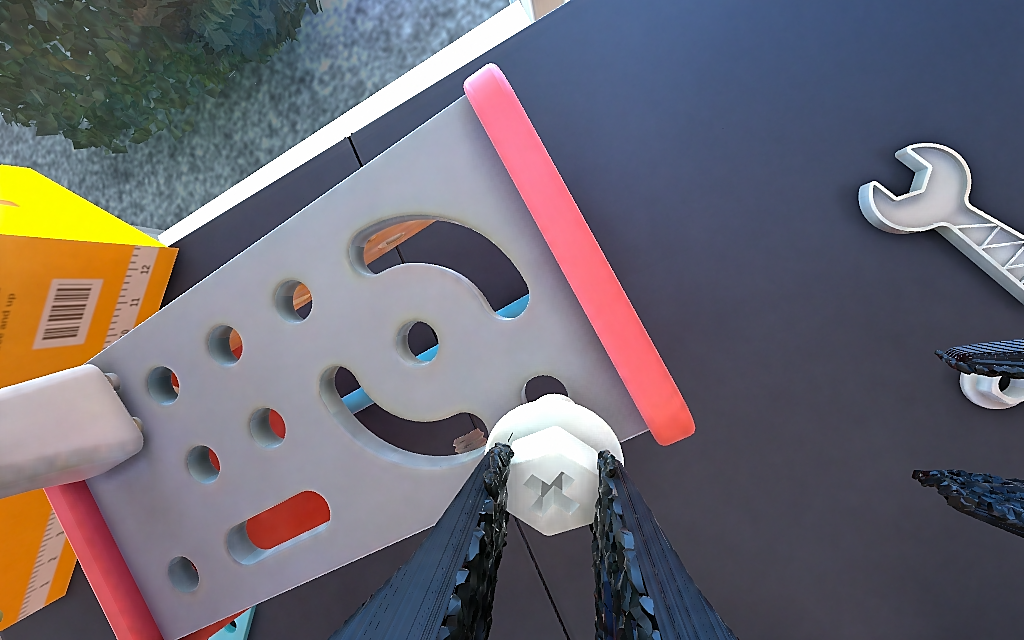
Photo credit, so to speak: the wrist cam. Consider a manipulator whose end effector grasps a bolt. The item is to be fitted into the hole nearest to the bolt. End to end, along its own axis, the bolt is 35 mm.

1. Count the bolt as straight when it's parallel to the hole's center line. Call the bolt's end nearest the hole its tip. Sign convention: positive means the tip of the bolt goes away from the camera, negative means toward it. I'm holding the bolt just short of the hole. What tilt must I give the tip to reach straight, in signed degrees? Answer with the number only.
11

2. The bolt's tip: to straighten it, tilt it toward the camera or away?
Away, by 11°.

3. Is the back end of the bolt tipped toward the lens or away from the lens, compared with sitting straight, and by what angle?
Away from the lens, 11°

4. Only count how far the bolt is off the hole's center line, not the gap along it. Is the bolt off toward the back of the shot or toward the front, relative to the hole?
Toward the back

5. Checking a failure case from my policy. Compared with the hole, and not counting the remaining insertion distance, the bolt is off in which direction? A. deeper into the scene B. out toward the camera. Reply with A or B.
A

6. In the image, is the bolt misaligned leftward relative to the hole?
No

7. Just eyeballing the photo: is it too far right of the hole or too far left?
It's too far right.

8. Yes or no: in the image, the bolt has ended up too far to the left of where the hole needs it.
No

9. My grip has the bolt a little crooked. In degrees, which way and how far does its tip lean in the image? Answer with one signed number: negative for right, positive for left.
7°
